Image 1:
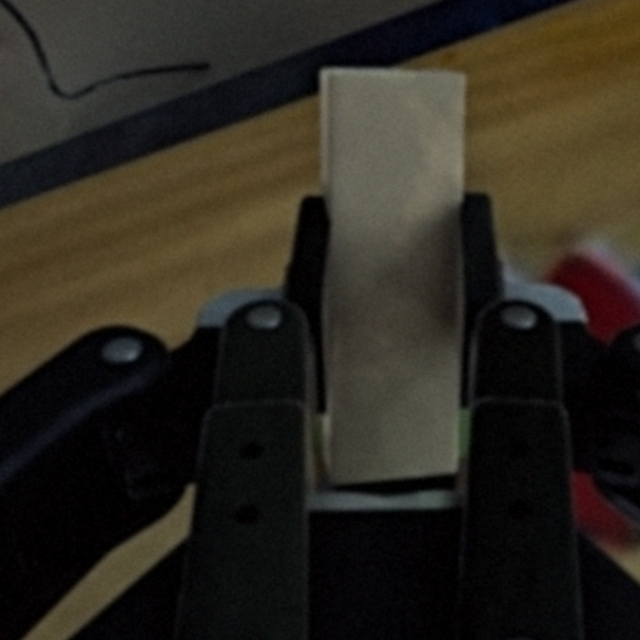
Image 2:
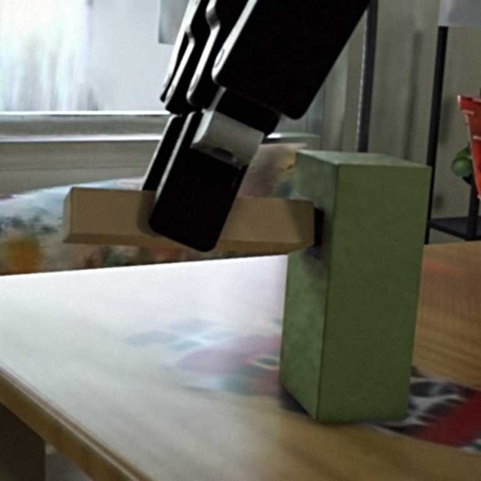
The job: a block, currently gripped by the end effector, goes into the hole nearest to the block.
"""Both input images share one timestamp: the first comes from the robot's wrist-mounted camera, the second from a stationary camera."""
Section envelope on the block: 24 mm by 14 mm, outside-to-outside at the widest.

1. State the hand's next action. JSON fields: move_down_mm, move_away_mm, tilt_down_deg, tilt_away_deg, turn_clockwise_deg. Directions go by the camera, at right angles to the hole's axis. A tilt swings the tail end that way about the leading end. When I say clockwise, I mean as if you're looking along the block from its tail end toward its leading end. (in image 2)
{"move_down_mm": 0.4, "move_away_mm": 0.4, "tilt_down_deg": 2, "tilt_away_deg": 0, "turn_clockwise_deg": 18}

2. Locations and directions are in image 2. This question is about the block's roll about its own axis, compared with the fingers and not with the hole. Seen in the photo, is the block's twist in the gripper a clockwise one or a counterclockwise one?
It's a counterclockwise twist.
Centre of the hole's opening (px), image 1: (391, 474)
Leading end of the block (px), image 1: (389, 463)
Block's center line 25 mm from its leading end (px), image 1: (389, 338)
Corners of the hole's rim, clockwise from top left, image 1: (333, 455), (459, 459), (453, 495), (316, 490)
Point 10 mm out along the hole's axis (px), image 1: (391, 425)
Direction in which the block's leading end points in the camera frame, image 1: [-0.02, 0.99, 0.17]
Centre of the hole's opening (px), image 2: (308, 229)
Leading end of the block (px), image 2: (302, 227)
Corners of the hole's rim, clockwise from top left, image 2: (298, 199), (324, 211), (320, 261), (294, 245)
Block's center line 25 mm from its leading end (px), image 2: (226, 223)
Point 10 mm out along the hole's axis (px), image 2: (279, 228)
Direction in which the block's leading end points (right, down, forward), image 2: [0.96, 0.05, 0.26]
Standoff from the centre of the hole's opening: 2.5 mm
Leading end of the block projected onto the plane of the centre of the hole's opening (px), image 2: (309, 227)
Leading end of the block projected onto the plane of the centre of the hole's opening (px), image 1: (389, 475)
